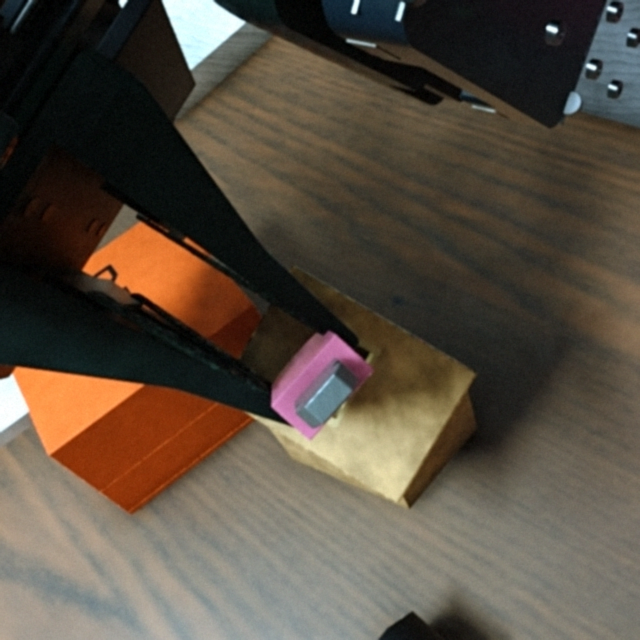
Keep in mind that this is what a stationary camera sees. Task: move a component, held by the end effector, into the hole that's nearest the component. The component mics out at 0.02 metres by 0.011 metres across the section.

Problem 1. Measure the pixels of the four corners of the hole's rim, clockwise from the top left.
(336, 332), (374, 354), (335, 419), (298, 397)
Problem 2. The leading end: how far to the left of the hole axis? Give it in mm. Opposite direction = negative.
6.2
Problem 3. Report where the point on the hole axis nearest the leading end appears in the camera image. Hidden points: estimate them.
(335, 379)
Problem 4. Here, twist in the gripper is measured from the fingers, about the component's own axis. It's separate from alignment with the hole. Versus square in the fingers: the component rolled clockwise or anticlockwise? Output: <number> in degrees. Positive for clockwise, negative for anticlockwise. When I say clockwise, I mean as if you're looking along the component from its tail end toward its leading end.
9.8
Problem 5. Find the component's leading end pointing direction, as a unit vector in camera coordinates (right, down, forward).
[-0.06, -0.03, 1.00]
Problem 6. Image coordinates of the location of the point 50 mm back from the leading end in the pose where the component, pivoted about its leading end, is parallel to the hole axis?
(295, 391)
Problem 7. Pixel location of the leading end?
(312, 366)
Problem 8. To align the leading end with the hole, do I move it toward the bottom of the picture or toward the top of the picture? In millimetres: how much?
down, 3.4 mm
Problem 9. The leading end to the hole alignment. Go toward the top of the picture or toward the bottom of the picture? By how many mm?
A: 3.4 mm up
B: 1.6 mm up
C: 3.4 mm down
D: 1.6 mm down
C
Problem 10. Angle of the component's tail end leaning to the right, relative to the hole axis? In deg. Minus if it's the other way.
6.8
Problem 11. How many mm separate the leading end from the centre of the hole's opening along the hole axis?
Hard to tell from nearly end-on: about 0 to 17 mm. A look from the side would settle it.
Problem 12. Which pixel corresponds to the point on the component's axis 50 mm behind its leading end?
(325, 392)
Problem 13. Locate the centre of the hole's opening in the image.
(336, 376)
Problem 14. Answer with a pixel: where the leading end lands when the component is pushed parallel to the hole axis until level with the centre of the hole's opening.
(314, 363)
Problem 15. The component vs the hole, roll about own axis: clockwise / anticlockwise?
clockwise
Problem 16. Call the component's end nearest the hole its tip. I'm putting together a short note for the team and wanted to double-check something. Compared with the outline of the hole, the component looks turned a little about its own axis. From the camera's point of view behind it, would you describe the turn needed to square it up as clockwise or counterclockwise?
Counterclockwise
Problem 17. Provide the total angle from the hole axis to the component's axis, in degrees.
6.8°
